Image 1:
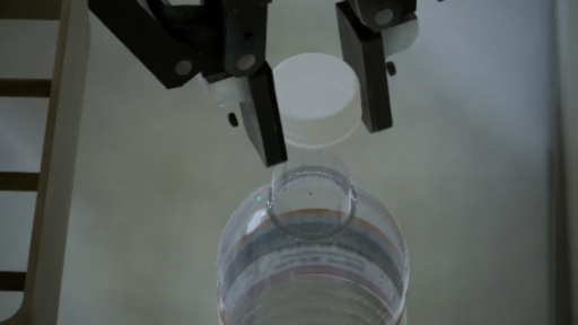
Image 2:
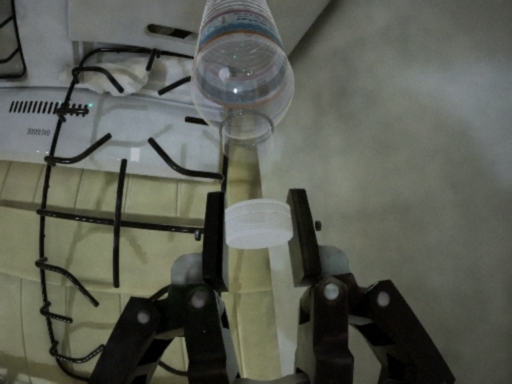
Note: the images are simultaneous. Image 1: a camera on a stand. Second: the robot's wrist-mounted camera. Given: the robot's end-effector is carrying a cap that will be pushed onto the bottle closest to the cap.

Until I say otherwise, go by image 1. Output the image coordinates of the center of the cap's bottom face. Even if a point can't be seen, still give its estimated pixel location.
(313, 113)
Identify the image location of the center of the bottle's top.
(311, 200)
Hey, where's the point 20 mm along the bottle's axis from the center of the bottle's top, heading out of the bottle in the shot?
(311, 161)
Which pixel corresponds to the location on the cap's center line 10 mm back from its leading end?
(312, 90)
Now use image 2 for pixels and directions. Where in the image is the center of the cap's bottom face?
(256, 213)
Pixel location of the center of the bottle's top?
(246, 131)
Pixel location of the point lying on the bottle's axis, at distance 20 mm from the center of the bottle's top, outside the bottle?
(249, 165)
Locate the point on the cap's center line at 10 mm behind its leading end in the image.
(258, 236)
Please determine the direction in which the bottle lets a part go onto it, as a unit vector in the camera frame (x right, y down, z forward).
[-0.09, -0.91, 0.40]
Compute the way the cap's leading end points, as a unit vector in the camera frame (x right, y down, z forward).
[-0.10, -0.89, 0.45]
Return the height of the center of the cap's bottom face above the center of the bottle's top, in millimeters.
43
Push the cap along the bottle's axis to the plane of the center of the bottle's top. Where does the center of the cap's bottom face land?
(248, 131)
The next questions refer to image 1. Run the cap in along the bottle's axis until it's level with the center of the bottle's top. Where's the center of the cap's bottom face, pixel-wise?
(314, 199)
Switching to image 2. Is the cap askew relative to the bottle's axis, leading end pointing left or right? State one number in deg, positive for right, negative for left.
0
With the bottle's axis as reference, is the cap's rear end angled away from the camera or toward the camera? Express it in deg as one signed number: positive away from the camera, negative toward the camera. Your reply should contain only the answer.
-4
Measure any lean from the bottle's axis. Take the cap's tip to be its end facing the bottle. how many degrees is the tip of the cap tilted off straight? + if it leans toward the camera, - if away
-4°
